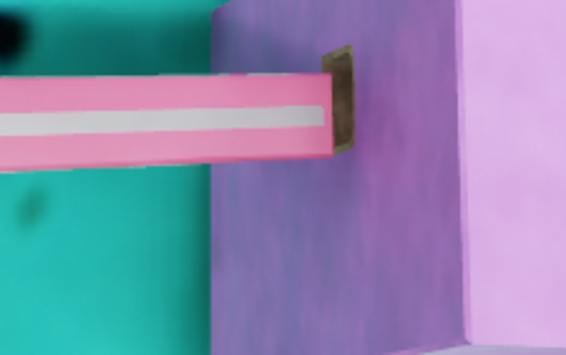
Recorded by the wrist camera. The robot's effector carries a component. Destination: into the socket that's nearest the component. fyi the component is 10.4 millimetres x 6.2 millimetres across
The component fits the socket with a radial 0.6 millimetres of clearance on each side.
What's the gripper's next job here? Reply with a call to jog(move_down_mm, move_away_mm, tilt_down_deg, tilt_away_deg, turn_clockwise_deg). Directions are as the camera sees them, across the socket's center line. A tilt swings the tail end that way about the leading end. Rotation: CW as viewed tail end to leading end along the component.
jog(-2.1, 4.8, -6, 10, -10)
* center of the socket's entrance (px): (338, 101)
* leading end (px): (320, 116)
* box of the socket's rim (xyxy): [323, 50, 353, 151]
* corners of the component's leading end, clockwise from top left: (304, 74), (334, 73), (336, 158), (306, 158)
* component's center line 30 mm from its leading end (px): (112, 121)
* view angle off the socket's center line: 61.3 deg
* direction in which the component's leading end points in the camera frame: [0.75, -0.02, 0.66]
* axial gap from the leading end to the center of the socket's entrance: 4.9 mm
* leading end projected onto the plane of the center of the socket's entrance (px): (354, 119)
